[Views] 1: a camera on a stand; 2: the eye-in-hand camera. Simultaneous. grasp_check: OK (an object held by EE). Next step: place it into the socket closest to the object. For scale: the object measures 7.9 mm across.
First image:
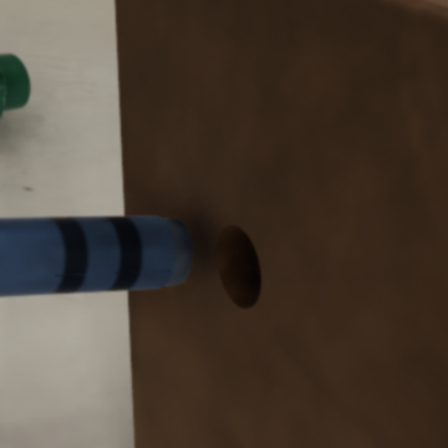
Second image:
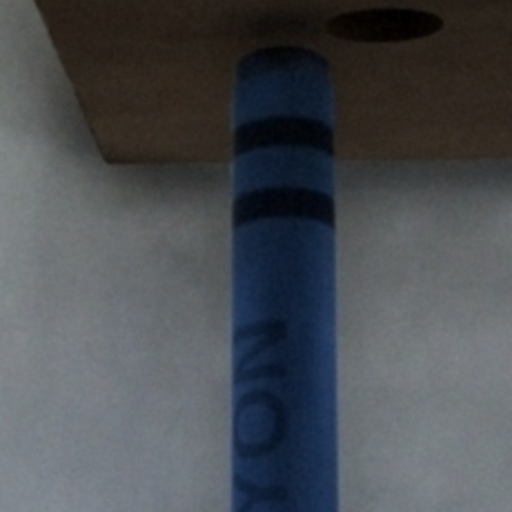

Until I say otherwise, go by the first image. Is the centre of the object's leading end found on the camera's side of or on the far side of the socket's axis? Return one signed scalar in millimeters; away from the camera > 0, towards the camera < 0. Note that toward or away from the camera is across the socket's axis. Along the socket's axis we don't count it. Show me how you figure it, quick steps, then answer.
The first image: leading end at [177, 251], socket at [238, 267]
The second image: leading end at [282, 63], socket at [383, 25]
Let g be the gap along the axis, d the offset away from the first image's camera, and s the offset downward in the first image
s ≈ -3.0 mm
In the first image it looks 5.8 mm out along the axis: 0.89 g + 0.46 d = 5.8
In the second image it looks -7.7 mm across the axis (right is positive): -0.93 d + 0.37 s = -7.7
Solving: g = 2.9 mm, d = 7.1 mm
So: 7.1

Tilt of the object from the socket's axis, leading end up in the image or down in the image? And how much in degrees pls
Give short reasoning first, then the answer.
Leading end at [177, 251]
10 mm back along its center line: [88, 254]
If it were straight, that would be at [86, 269]
The difference has a component of 14.3 px up in the image
At about 9.58 px/mm, that's 14.3 / 9.58 = 1.5 mm
Its rear end leans asin(1.5 / 10) = 9° that way, so its leading end points down in the image
So: 9° down

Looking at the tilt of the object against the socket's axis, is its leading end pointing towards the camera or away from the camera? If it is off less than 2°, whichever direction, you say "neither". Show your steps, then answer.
If it were straight, the object would be seen about 65° from end-on
It's seen about 60° from end-on
Its rear end leans 65 - 60 = 5° towards the camera, so its leading end points away from the camera
So: away

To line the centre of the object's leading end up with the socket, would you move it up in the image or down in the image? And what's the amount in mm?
3.0 mm down

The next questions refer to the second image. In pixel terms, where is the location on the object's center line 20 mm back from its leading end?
[283, 305]

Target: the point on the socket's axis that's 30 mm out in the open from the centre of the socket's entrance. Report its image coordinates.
[380, 409]

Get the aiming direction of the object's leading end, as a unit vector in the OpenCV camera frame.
[0.04, -0.96, 0.29]

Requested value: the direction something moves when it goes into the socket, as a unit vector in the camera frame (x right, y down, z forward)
[0.03, -0.99, 0.12]

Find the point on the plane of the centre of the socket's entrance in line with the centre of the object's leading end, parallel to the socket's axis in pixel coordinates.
[282, 28]

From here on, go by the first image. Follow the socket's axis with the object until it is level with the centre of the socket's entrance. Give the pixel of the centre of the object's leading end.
[202, 246]

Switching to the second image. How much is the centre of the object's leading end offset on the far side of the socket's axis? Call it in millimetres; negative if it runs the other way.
0.0
